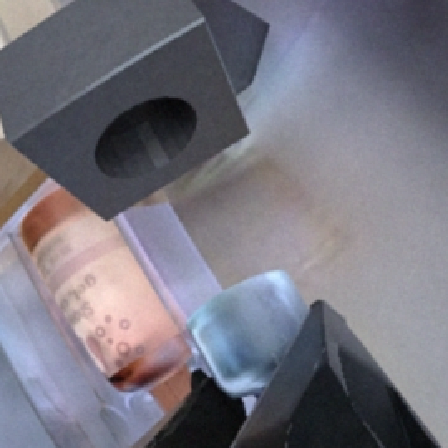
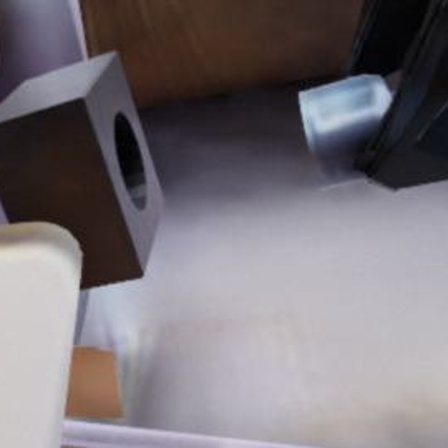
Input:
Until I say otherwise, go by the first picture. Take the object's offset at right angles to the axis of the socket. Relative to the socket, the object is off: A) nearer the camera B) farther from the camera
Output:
B
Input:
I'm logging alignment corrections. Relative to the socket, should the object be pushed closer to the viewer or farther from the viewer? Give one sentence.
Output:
It should be pushed closer to the viewer.
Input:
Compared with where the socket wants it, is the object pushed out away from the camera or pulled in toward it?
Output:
Pushed out
